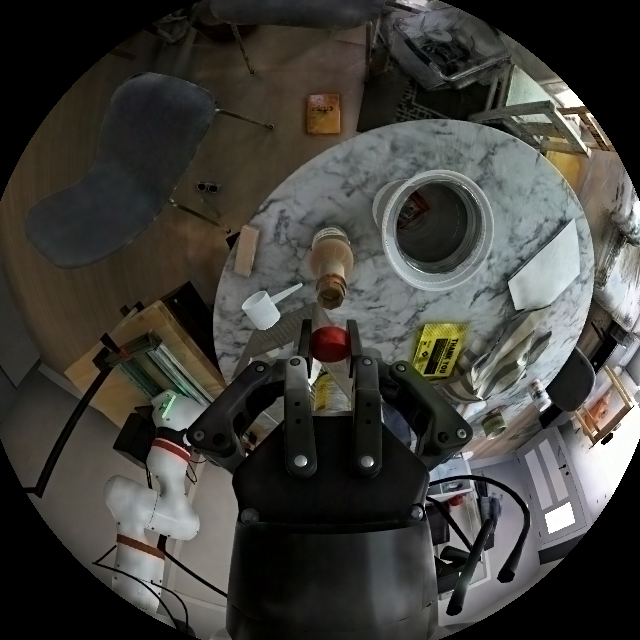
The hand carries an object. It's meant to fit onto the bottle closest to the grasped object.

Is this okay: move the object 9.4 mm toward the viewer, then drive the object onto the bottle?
Not yet. Swing the object's rear end 13.2° toward the viewer, pivoting on its leading end. Then make that move, and slide it straight on.
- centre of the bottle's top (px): [330, 298]
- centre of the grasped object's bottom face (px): [329, 337]
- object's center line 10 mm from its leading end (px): [329, 349]
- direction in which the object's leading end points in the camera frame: [0.04, -0.75, 0.66]
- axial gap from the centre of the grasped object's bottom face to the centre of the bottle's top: 36.4 mm
